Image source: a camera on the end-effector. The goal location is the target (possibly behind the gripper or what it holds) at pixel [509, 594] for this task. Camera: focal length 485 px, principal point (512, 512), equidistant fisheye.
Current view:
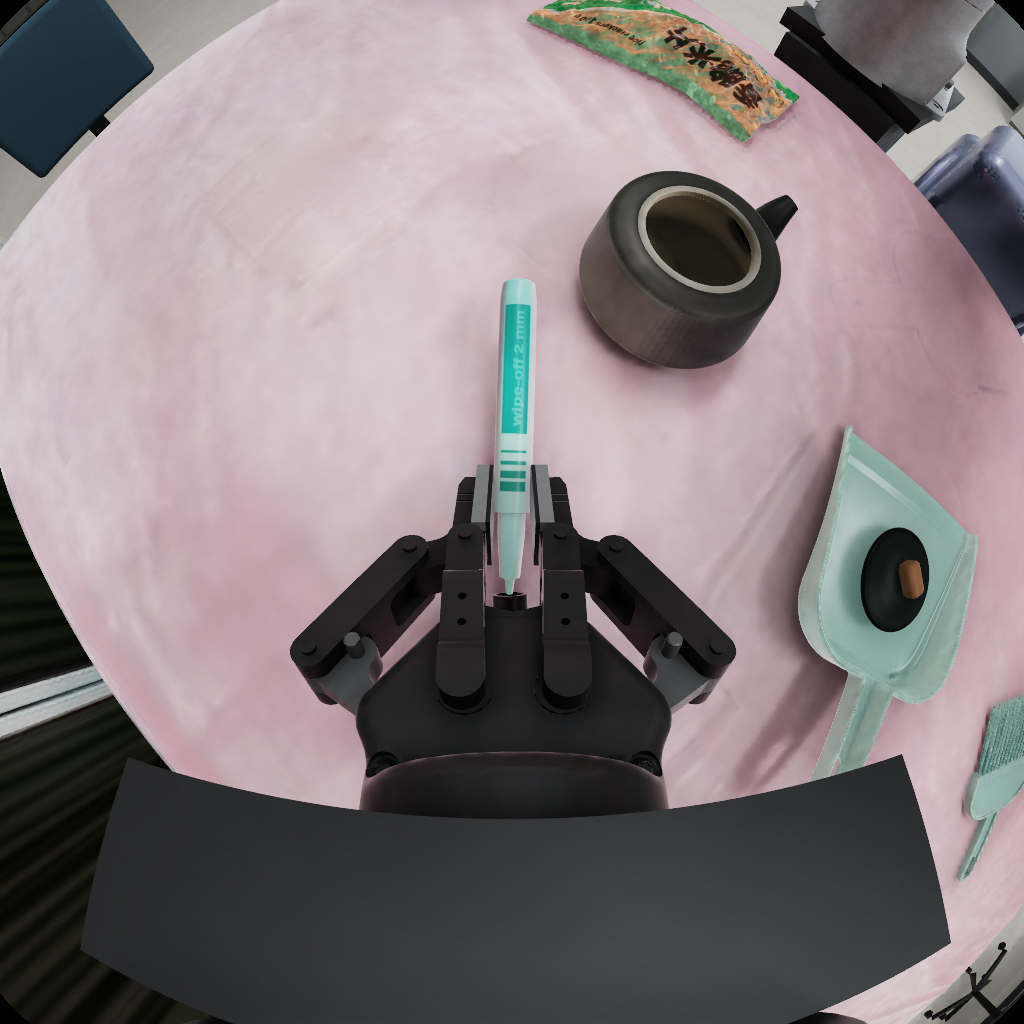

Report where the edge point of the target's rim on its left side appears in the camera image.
(496, 594)

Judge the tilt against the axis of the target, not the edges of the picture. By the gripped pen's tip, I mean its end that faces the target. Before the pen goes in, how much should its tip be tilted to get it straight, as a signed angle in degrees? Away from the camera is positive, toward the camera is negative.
-8°

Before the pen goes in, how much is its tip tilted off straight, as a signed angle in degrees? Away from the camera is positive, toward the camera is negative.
+8°

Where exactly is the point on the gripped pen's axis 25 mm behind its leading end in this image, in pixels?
(511, 538)

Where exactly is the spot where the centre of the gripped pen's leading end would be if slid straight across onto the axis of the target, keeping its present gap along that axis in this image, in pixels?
(509, 592)

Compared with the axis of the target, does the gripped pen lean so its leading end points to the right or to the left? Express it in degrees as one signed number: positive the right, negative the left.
-4

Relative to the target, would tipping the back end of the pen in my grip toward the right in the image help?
No

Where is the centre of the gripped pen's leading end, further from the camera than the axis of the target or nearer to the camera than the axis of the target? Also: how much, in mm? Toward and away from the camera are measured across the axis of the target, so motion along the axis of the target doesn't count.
Unclear from this view: somewhere between 15.0 mm nearer and 0.0 mm. I'd look again from closer, or from another side.

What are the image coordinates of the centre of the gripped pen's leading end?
(509, 594)

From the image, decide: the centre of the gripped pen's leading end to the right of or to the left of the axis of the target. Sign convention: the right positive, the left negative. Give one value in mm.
-0.2

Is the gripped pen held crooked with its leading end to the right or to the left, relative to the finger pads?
left

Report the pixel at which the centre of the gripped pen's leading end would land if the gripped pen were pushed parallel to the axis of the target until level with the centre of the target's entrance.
(509, 596)

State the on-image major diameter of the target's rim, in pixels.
27

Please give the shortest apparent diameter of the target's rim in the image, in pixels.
4
